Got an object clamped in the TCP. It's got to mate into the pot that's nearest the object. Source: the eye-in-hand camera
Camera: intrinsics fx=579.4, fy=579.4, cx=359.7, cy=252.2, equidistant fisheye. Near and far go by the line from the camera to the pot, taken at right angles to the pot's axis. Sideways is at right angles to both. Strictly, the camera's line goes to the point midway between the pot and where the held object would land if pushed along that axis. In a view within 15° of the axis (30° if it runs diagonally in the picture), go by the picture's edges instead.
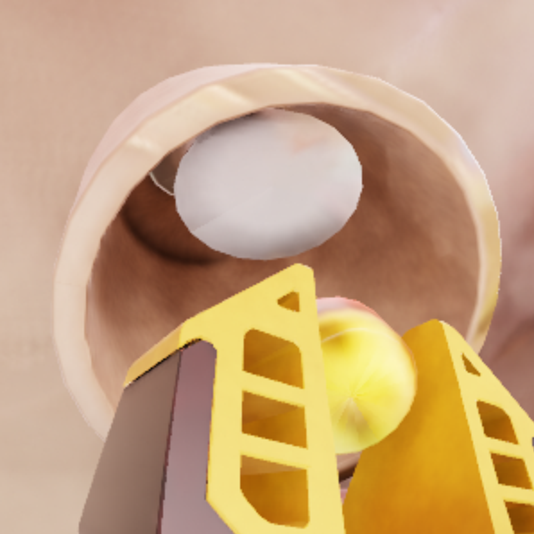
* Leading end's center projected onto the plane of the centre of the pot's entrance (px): (296, 316)
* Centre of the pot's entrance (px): (302, 320)
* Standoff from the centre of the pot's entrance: 0.0233 m
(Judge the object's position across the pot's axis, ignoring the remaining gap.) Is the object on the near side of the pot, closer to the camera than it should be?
Yes
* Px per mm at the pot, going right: 3.8
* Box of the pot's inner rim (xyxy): [85, 102, 481, 483]
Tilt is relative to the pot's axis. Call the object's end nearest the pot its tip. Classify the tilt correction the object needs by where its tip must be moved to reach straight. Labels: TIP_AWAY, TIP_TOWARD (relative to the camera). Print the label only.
TIP_TOWARD
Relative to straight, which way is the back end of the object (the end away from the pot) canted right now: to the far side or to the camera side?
Camera side
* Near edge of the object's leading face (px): (291, 310)
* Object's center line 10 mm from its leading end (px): (341, 381)
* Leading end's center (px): (328, 361)
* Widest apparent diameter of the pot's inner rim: 414 px
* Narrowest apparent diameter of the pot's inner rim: 358 px
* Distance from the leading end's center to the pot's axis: 0.0022 m
